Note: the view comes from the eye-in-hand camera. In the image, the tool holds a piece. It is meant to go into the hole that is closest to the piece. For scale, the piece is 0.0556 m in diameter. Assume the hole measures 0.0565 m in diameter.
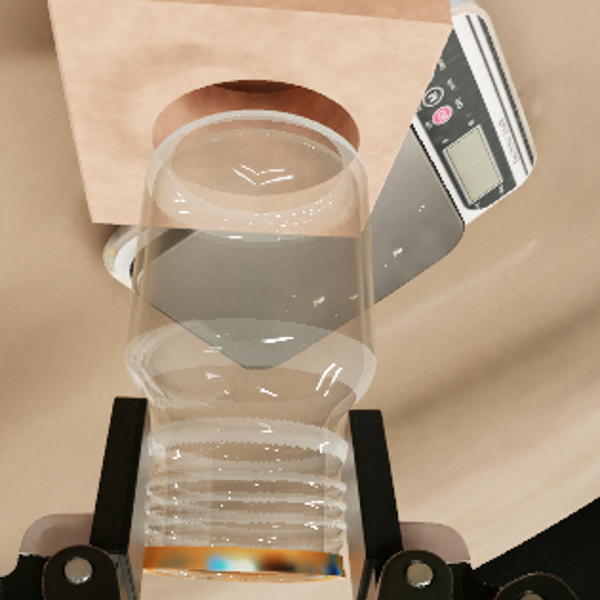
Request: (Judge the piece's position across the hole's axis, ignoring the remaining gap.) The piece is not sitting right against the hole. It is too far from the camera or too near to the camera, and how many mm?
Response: Too near to the camera, by 7.1 mm.
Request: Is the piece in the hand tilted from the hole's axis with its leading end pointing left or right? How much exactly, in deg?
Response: 1.0° right
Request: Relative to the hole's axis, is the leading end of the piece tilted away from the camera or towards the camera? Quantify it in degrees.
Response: 2.8° away
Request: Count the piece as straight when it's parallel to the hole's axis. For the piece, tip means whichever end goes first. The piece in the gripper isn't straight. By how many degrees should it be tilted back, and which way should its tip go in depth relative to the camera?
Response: 2.8°, tip toward the camera
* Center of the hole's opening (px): [255, 144]
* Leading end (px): [257, 168]
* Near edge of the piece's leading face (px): [258, 104]
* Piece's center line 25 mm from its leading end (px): [254, 255]
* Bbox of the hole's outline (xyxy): [151, 79, 359, 195]
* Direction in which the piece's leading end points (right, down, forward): [0.04, -0.80, 0.59]
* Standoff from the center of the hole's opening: 12.0 mm
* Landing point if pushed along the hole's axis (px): [258, 129]
